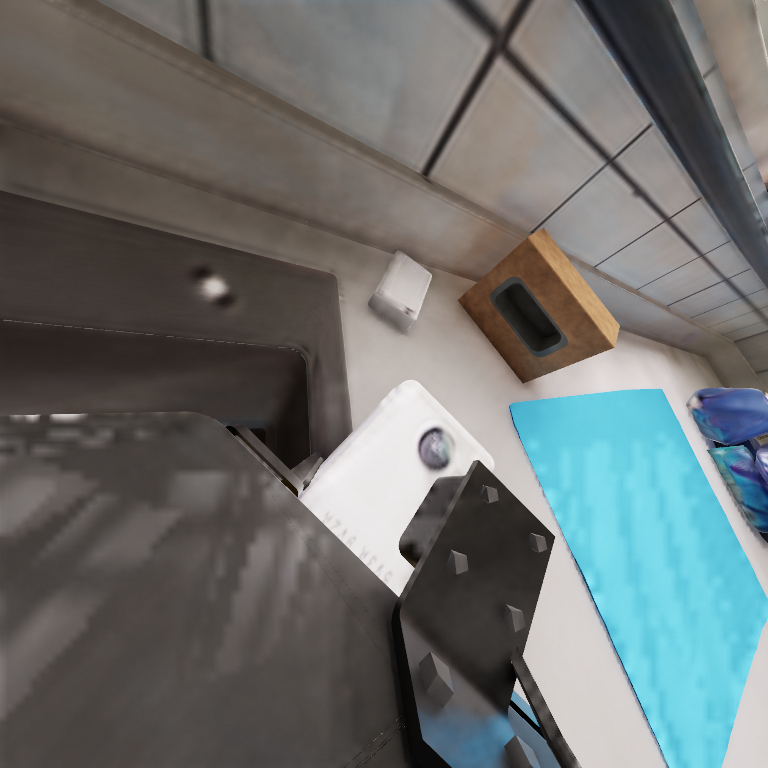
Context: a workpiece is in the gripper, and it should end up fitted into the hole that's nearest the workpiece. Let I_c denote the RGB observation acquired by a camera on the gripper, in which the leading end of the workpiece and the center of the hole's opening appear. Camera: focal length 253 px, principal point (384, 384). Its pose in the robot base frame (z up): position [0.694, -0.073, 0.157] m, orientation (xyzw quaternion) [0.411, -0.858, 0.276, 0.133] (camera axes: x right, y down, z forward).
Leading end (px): (447, 419)
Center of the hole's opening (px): (526, 318)
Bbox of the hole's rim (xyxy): [495, 283, 561, 351]
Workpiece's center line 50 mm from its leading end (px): (391, 489)
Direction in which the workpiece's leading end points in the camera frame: [0.66, -0.67, 0.35]
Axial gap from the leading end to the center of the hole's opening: 161.3 mm
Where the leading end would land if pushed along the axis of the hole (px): (529, 320)
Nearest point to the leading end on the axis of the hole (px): (443, 417)
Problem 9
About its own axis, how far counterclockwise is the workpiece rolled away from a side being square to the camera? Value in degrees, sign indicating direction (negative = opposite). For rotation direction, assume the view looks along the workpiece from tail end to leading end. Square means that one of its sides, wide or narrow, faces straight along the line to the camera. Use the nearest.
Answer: -19.0
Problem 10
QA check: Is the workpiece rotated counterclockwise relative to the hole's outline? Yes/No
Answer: Yes
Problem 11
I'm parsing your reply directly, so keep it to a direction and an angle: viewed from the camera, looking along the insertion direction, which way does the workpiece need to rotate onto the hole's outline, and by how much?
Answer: clockwise 1.8°
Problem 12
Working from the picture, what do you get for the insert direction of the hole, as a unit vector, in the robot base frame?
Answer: [0.00, -1.00, 0.00]
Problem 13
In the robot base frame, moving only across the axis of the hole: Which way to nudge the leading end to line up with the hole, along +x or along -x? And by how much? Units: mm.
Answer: +x, 2.3 mm
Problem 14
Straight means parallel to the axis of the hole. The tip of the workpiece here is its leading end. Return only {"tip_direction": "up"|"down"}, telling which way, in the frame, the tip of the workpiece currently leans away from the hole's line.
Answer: {"tip_direction": "up"}
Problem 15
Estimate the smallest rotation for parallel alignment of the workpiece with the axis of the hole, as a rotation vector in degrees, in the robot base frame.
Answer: [15, 0, -6]
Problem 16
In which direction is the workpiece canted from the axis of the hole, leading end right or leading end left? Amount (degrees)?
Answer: Right, 3.7°
